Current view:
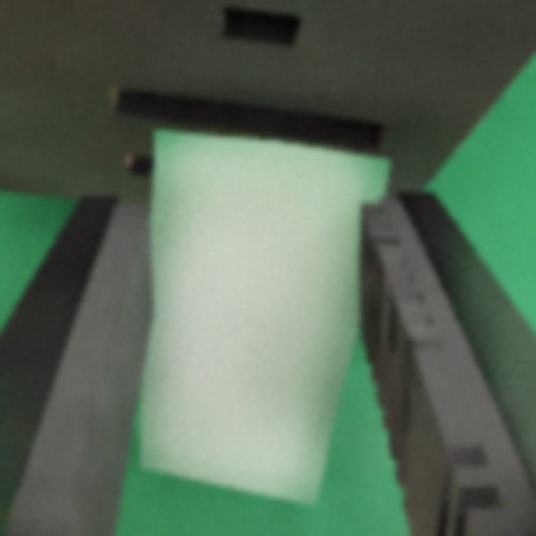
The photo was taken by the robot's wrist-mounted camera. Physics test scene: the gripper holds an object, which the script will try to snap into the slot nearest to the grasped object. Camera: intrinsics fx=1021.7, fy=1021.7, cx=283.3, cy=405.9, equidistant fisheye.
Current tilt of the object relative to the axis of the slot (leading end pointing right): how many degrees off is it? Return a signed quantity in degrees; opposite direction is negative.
1
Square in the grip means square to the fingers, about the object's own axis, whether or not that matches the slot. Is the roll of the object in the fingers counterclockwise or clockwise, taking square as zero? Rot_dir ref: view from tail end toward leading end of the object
Counterclockwise
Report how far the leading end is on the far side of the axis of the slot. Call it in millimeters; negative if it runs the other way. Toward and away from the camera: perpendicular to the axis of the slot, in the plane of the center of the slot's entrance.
-4.8
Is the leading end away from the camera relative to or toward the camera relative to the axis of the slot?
Toward
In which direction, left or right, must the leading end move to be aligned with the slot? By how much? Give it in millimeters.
2.9 mm left
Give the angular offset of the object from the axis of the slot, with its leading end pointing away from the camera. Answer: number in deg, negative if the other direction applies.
-12
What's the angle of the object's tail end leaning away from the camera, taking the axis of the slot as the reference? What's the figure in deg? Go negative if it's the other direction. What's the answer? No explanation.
12
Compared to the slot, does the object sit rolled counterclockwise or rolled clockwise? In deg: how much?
7 degrees counterclockwise
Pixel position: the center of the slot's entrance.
(247, 118)
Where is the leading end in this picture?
(273, 142)
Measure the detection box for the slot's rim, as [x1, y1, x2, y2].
[108, 89, 387, 148]
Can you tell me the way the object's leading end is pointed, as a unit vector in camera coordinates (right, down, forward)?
[0.14, -0.98, -0.15]
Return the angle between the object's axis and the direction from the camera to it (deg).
84
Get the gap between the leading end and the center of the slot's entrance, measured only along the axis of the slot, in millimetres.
3.8
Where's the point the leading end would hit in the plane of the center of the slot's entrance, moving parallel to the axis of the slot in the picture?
(278, 106)
